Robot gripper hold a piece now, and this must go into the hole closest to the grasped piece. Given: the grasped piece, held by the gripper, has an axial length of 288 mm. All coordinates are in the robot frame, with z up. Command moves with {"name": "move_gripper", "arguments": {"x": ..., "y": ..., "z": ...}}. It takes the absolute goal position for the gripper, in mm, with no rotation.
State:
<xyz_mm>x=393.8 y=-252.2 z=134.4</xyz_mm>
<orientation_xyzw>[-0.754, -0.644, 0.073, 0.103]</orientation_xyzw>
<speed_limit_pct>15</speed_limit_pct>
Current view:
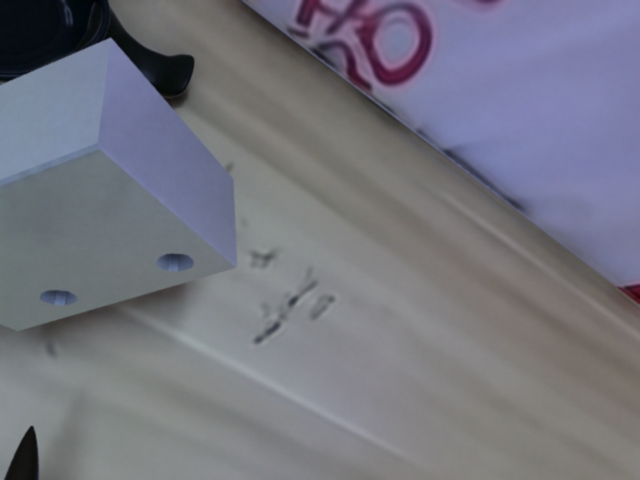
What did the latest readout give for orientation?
[-0.754, -0.644, 0.073, 0.103]
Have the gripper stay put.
{"name": "move_gripper", "arguments": {"x": 393.8, "y": -252.2, "z": 134.4}}
